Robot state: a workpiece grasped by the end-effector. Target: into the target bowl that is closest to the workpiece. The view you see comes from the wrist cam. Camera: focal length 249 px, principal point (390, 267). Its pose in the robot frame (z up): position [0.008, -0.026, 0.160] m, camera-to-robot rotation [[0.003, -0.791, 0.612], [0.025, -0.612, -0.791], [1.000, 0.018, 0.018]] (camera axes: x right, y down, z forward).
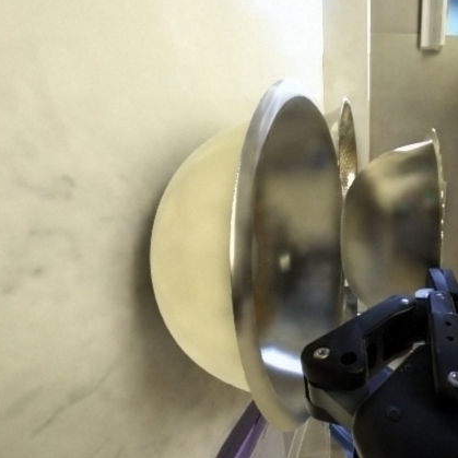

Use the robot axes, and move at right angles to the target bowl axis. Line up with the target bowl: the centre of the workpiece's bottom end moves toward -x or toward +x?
-x

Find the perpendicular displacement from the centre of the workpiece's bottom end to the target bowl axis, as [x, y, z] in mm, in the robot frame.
[-23.1, -7.2, 0.0]

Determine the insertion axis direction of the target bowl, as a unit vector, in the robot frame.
[0.00, 0.00, -1.00]

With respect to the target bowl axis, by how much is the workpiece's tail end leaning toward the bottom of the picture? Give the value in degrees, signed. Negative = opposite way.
0.2

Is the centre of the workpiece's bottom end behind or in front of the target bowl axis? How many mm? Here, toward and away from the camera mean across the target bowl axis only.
Can't tell exactly from this view: probably between 7.0 mm behind and 23.0 mm behind. A closer look or another angle would help.

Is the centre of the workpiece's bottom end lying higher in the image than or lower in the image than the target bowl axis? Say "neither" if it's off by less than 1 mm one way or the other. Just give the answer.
higher

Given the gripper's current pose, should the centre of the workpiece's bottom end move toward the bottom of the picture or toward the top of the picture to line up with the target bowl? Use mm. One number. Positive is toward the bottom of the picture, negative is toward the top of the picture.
22.0
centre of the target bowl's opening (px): (313, 259)
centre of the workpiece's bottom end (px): (348, 237)
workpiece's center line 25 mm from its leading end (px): (372, 238)
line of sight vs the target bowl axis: 74.0°
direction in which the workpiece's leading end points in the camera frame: [-1.00, -0.02, -0.01]
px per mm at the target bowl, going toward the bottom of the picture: 1.0
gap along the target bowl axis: 32.1 mm
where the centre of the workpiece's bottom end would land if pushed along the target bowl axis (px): (316, 237)
